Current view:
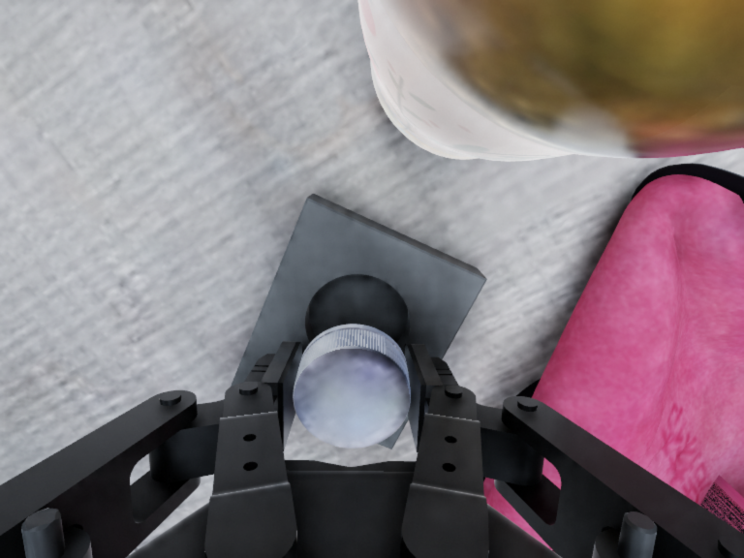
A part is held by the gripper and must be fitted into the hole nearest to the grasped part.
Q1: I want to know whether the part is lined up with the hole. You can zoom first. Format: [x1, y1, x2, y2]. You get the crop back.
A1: [180, 200, 470, 490]
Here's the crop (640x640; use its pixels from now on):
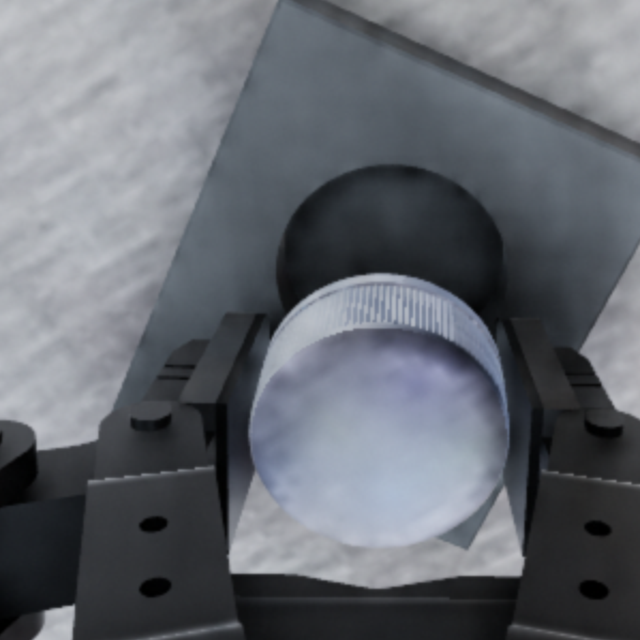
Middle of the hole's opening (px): [391, 275]
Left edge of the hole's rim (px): [276, 265]
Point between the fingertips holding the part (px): [381, 381]
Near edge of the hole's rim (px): [402, 164]
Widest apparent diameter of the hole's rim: 232 px
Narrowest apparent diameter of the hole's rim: 212 px
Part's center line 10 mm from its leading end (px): [381, 415]
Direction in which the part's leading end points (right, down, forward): [-0.01, -0.30, 0.95]

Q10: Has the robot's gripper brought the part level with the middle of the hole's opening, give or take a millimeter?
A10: No
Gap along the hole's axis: 12 mm
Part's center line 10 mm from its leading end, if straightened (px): [380, 414]
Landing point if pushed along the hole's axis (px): [386, 347]
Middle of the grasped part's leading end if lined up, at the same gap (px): [389, 305]

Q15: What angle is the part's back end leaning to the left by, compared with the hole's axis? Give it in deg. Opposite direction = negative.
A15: -1

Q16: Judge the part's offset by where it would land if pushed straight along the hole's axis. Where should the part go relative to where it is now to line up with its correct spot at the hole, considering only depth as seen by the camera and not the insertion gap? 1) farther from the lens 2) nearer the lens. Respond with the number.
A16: 2

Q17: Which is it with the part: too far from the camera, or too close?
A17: Too far from the camera, 14 mm.

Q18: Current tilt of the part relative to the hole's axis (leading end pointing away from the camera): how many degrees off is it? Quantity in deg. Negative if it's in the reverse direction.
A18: -1
